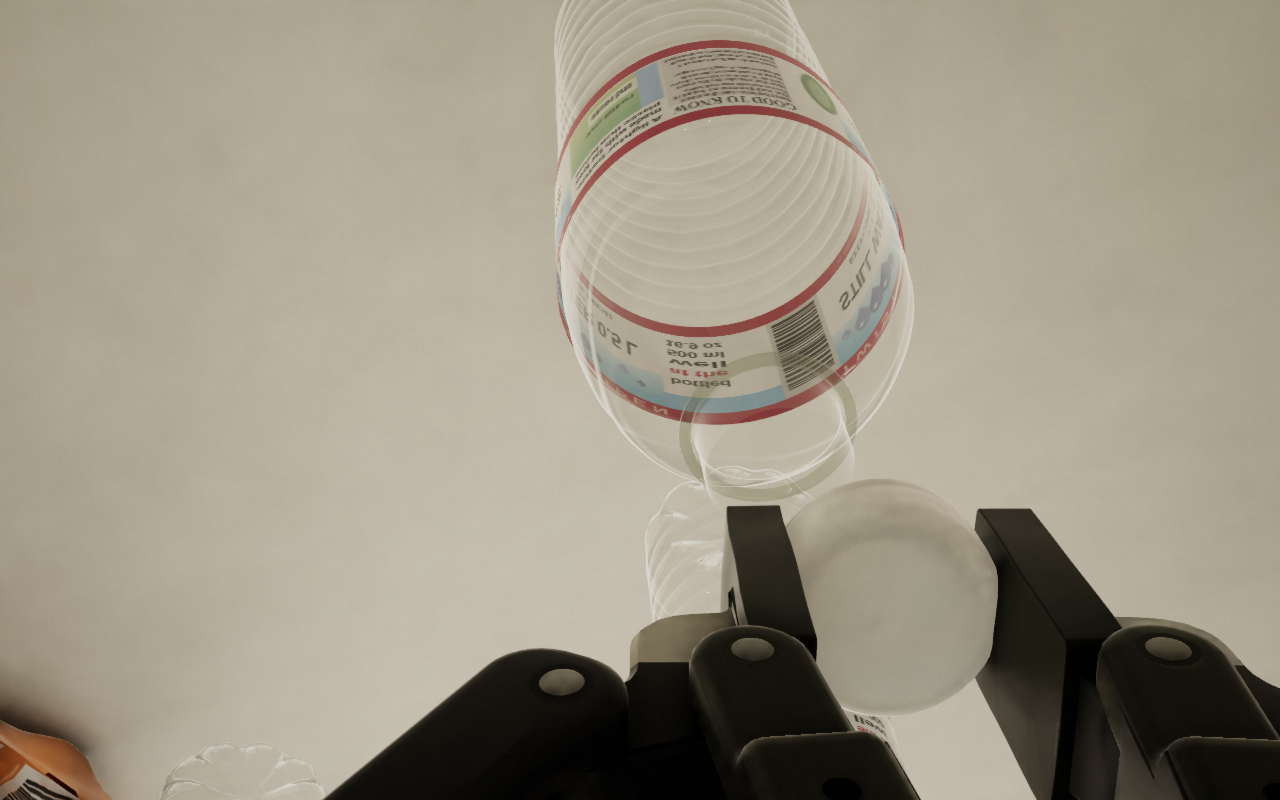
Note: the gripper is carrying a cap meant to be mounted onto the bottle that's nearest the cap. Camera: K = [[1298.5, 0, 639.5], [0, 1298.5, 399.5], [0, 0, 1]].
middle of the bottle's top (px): (779, 470)
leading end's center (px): (874, 582)
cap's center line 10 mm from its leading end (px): (889, 613)
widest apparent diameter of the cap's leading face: 221 px
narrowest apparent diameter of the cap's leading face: 203 px
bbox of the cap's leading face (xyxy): [765, 477, 983, 683]
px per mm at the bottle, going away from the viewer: 5.3
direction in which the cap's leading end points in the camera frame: [-0.01, -0.24, 0.97]
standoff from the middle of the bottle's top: 28 mm
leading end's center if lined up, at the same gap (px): (817, 599)
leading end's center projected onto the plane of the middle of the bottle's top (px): (830, 454)
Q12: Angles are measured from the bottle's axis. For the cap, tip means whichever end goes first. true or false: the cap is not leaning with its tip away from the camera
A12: false
